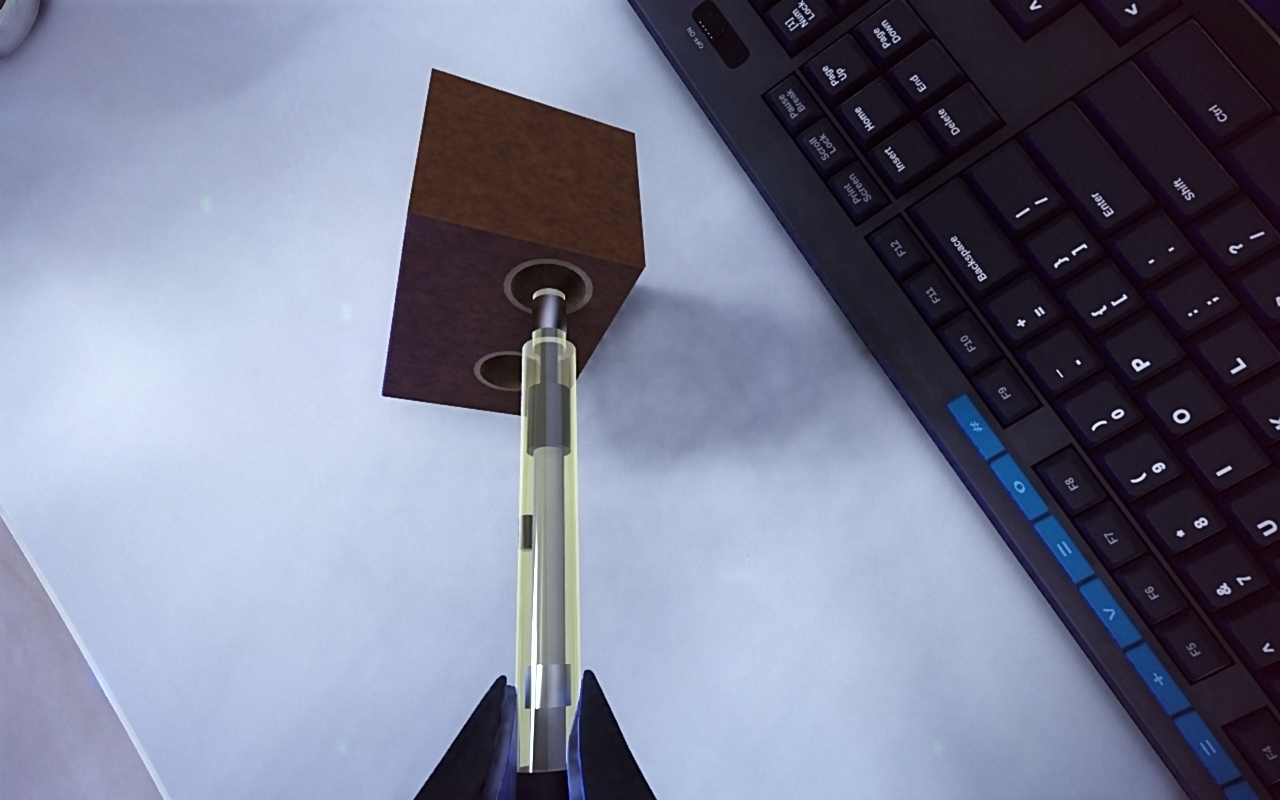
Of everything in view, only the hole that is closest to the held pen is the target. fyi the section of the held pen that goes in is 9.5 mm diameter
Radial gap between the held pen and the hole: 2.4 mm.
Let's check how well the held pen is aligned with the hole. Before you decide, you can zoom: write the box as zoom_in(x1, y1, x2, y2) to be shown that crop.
zoom_in(440, 210, 670, 440)
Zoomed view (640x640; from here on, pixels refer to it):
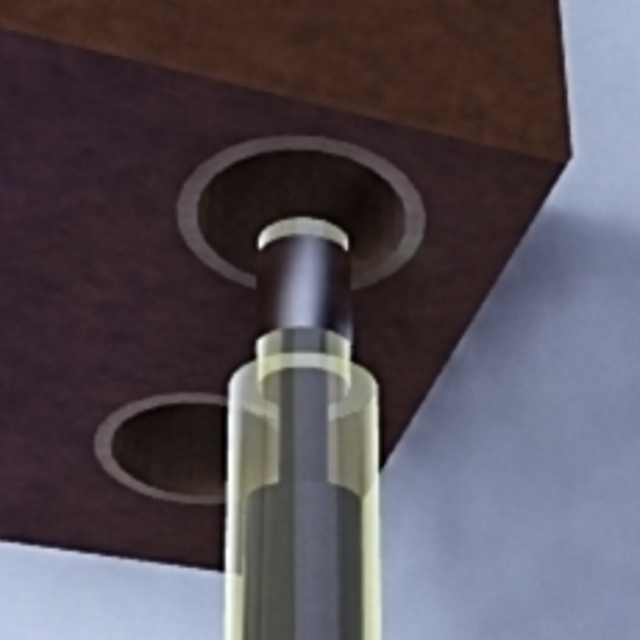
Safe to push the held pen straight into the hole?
Not yet. Tilt the held pen's rear end 7° to the near side, pivoting on its leading end. Then guide it straight in.
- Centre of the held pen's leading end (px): (304, 242)
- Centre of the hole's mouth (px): (302, 220)
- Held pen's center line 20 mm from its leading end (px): (303, 509)
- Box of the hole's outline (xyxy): [196, 148, 406, 285]
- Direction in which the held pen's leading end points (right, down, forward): [-0.05, -0.92, 0.40]
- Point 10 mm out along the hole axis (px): (300, 338)
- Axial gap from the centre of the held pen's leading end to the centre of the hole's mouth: 2.1 mm
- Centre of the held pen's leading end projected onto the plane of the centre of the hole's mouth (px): (304, 218)
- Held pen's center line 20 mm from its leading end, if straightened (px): (299, 492)
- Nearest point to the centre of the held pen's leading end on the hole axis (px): (301, 243)
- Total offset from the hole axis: 0.2 mm
